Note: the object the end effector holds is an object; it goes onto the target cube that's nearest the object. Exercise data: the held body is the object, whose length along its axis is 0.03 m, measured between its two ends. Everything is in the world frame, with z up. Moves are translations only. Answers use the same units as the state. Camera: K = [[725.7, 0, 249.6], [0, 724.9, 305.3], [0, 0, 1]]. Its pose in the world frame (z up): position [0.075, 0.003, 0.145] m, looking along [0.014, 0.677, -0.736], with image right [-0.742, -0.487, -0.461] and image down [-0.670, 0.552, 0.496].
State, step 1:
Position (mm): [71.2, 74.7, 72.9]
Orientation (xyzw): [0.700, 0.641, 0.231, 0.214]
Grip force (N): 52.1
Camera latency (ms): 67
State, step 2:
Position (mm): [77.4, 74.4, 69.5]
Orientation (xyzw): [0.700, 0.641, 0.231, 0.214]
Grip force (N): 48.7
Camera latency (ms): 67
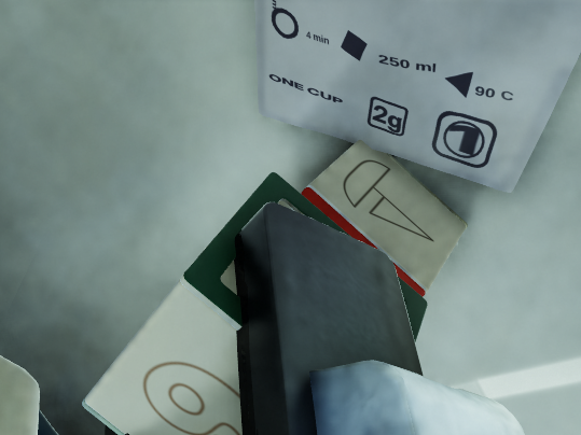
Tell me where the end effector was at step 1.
[71.2, 74.7, 72.9]

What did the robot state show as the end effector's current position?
[77.4, 74.4, 69.5]

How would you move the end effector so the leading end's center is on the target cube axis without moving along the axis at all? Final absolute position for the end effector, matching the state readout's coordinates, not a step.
[74.0, 88.8, 69.5]
